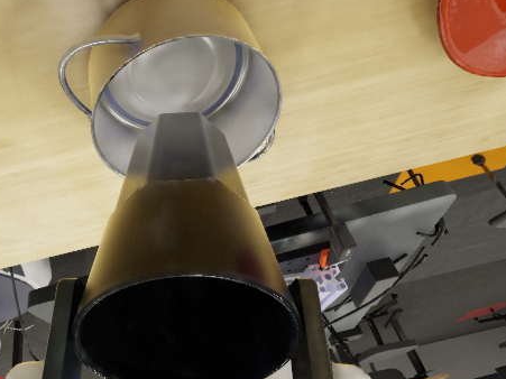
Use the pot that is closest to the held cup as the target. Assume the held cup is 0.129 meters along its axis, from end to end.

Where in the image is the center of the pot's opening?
[188, 128]
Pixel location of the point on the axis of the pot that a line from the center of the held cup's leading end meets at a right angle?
[193, 142]
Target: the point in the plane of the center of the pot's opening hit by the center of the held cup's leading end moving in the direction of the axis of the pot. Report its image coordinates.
[177, 138]
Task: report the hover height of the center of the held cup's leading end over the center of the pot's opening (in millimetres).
12 mm
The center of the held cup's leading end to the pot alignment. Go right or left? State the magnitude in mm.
Right, 8 mm
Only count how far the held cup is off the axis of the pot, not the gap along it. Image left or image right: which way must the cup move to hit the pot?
Image right
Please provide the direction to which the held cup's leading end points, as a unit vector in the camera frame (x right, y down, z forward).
[-0.02, -0.66, 0.75]
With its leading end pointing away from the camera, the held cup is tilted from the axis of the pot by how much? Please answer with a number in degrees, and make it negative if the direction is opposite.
18
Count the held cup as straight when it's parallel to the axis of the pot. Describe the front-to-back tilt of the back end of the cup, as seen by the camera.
Leaning toward the camera
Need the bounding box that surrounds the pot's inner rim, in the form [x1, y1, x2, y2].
[93, 38, 279, 187]
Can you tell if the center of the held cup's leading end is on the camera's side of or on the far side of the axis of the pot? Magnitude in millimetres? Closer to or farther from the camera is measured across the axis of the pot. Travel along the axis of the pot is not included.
Far side, 5 mm
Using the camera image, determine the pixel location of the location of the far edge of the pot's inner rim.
[202, 182]
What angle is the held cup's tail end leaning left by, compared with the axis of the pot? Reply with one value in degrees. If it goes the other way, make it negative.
6
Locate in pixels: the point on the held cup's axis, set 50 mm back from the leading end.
[183, 203]
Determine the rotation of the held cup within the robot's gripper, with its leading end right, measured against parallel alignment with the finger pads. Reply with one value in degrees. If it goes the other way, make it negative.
-2
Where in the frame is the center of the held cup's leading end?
[181, 152]
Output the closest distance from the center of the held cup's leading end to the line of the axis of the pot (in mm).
10 mm
